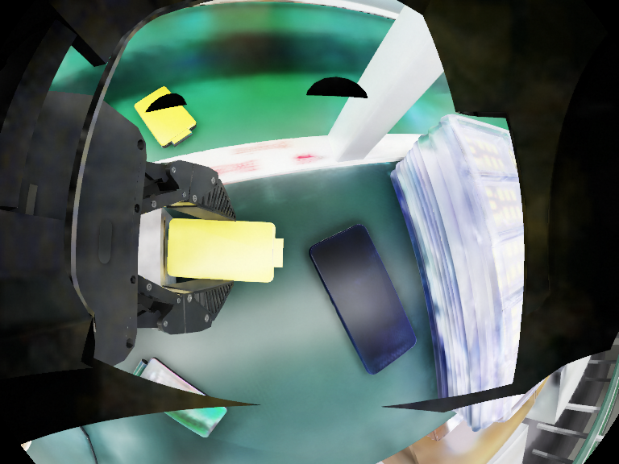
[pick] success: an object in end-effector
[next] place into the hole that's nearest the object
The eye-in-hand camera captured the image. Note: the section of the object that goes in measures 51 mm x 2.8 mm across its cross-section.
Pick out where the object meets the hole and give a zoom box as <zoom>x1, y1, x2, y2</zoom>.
<zoom>150, 180, 310, 340</zoom>
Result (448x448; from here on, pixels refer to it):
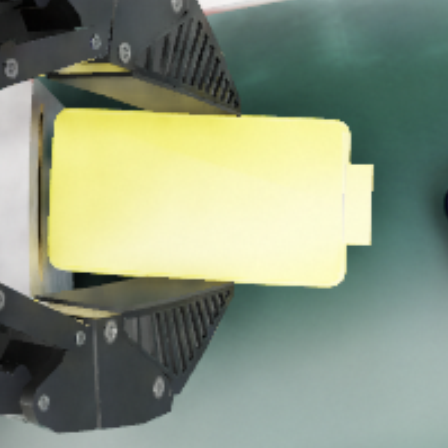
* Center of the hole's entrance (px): (39, 189)
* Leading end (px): (50, 187)
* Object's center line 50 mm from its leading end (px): (199, 196)
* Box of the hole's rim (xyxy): [38, 111, 43, 270]
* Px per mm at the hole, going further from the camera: 1.0
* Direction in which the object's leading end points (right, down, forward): [-0.99, -0.05, -0.15]
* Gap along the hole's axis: 5.0 mm
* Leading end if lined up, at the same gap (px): (53, 189)
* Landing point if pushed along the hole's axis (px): (35, 188)
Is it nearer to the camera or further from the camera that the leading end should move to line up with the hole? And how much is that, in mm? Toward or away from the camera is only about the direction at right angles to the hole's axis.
Hard to tell from this view: somewhere between 1.0 mm nearer and 10.0 mm further. I'd look again from closer, or from another side.
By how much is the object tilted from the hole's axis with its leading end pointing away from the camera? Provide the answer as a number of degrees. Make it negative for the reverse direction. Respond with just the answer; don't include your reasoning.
6
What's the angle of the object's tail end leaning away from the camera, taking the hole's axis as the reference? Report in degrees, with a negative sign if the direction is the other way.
-6
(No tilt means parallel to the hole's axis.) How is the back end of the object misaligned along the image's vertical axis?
Tilted down
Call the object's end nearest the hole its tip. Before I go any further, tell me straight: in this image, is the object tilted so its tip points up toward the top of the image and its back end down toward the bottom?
Yes
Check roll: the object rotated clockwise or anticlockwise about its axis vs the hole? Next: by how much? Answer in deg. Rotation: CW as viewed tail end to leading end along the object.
Anticlockwise, 9°
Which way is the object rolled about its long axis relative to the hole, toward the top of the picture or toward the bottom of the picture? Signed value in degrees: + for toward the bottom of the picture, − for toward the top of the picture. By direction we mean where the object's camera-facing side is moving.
9
